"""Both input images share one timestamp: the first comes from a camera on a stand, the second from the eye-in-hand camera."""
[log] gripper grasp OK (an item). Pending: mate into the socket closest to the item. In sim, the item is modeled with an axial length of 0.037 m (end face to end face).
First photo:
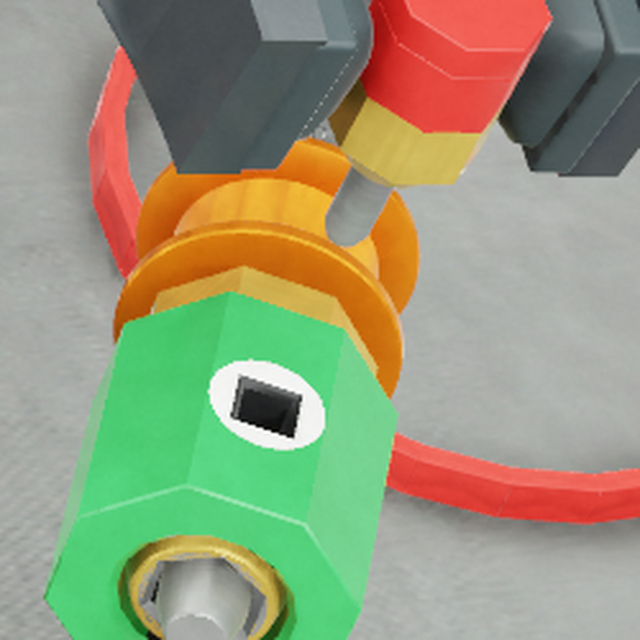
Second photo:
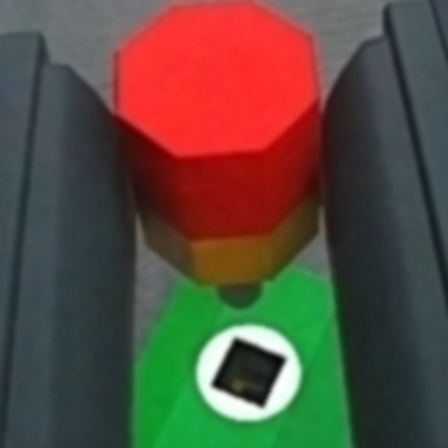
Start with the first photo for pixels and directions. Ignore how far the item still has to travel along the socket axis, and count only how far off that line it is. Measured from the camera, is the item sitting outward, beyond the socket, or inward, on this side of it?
Outward

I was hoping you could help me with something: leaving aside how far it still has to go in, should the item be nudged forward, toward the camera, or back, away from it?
forward

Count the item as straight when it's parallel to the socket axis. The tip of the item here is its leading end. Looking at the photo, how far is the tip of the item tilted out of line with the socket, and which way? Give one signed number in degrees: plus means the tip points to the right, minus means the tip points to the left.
-3°

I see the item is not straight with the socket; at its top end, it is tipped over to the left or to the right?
It is tipped to the right.

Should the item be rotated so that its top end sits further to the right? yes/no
no

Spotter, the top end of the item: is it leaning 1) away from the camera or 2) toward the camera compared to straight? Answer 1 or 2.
2

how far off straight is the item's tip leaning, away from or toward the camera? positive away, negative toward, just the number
+2°
